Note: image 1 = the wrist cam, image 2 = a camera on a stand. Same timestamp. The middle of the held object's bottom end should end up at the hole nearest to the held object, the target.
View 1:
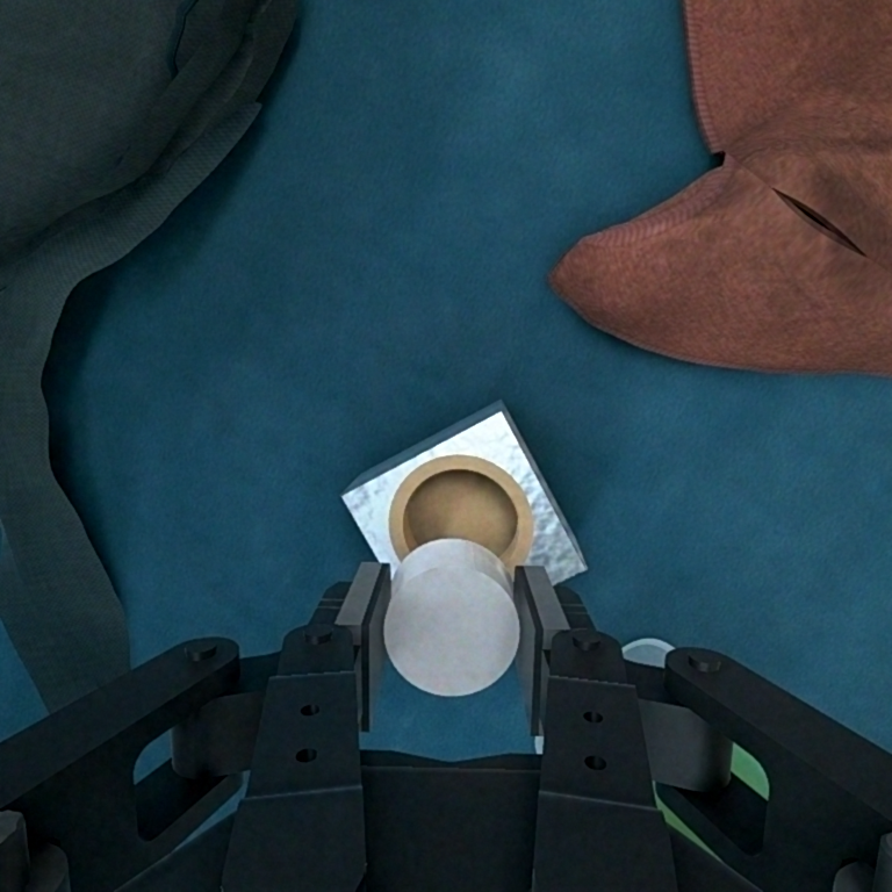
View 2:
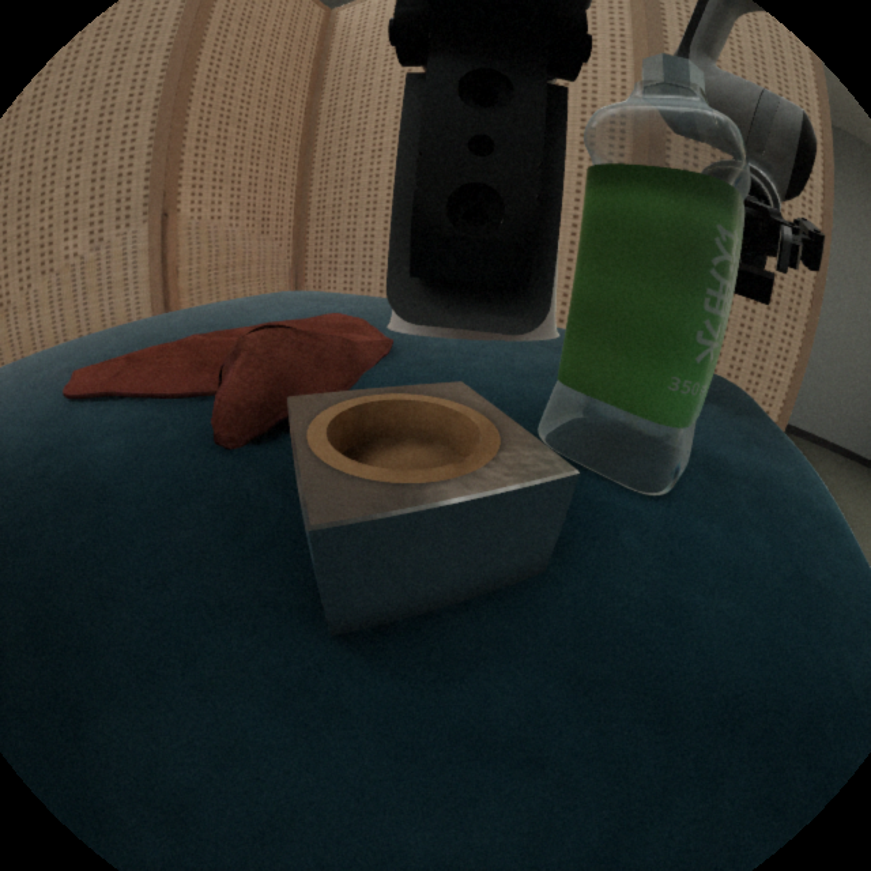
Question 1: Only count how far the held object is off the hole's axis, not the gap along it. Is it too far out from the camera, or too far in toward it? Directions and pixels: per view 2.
Too far in toward the camera, 1 mm.
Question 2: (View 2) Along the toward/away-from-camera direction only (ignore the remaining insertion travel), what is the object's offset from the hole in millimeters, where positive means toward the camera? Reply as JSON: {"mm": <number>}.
{"mm": 1}
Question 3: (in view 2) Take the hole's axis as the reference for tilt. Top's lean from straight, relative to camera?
3.4° away from the camera.
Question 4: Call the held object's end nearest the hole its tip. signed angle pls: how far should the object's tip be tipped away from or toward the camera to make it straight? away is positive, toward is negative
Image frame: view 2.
+3.4°
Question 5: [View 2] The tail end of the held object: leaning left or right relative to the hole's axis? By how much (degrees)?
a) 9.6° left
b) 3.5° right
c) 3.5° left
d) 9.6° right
c
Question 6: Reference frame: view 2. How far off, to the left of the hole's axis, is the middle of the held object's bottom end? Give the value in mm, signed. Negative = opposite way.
-12
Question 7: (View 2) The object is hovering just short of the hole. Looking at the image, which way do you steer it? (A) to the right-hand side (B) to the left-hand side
B
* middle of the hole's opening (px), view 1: (460, 526)
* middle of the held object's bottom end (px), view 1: (452, 602)
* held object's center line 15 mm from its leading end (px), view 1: (451, 625)
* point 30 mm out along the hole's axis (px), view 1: (453, 564)
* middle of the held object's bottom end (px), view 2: (473, 326)
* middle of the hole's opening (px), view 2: (404, 428)
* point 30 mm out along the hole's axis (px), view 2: (412, 288)
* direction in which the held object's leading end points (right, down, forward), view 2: [-0.02, 0.91, 0.41]
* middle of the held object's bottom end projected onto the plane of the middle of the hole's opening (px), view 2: (461, 435)
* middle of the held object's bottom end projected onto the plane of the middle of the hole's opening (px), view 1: (458, 568)
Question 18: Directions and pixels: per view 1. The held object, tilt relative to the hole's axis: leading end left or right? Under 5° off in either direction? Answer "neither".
neither
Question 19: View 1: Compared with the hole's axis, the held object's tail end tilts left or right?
right
